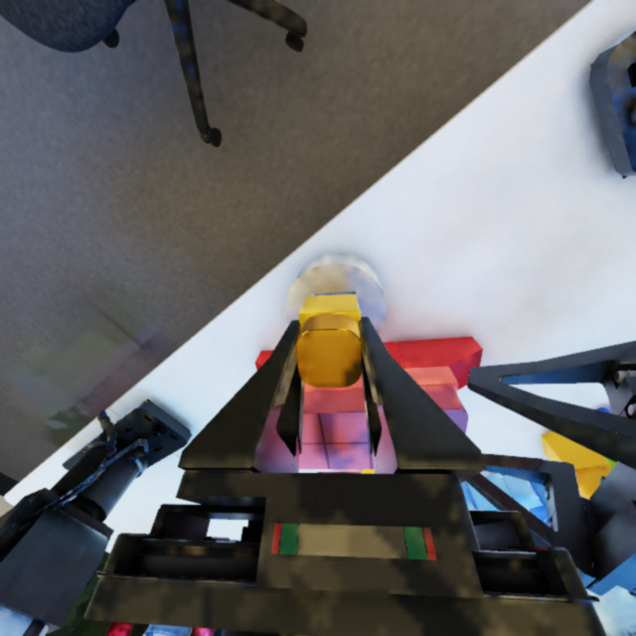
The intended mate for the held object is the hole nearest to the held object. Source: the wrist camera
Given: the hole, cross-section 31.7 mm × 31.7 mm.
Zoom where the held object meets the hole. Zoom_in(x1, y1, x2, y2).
zoom_in(240, 230, 440, 430)
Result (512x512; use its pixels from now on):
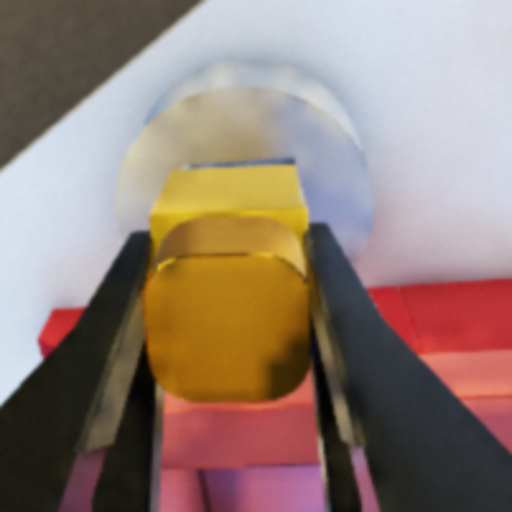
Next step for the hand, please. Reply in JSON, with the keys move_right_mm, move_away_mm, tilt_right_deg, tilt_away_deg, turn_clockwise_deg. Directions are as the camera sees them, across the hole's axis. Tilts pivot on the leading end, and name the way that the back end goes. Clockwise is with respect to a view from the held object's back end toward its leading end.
{"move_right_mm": 1.6, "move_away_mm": 5.5, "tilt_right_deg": 0, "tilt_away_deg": 9, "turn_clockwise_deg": -2}
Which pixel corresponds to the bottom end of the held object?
(235, 225)
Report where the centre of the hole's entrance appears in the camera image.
(242, 213)
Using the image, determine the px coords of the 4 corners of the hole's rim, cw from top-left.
(180, 165), (296, 157), (301, 259), (193, 264)
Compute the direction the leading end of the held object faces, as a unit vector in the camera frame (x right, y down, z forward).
[0.08, -0.31, 0.95]
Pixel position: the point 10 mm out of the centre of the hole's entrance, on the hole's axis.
(241, 230)
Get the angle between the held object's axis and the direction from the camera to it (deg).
18°
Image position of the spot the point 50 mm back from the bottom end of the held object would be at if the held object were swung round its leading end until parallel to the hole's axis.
(224, 348)
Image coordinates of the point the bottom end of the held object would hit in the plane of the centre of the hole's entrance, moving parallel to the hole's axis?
(238, 195)
